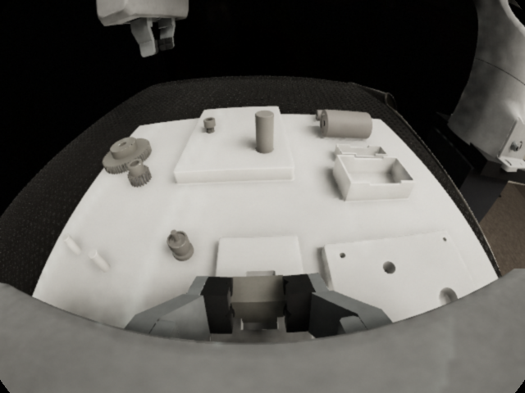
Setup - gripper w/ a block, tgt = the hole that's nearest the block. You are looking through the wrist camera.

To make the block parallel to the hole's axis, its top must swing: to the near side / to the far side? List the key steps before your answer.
Bottom at x=259, y=315
20 mm back along its center line: x=258, y=295
If it were straight, that would be at x=258, y=302
The difference has a component of 6.7 px to the far side
At about 2.21 px/mm, that's 6.7 / 2.21 = 3.0 mm
Its top leans asin(3.0 / 20) = 9° that way, so its bottom points to the near side
Answer: near side

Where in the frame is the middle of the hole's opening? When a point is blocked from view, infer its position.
x=259, y=320

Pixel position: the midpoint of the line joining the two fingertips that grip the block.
x=258, y=289

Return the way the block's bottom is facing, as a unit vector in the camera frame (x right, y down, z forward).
[0.02, 0.82, 0.57]

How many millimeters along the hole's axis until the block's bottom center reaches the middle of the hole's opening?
Can't tell exactly when looking along the axis: probably 0 to 8 mm. A look from the side would help.

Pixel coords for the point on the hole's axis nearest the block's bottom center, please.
x=259, y=318

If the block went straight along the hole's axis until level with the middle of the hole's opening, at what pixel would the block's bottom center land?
x=259, y=317
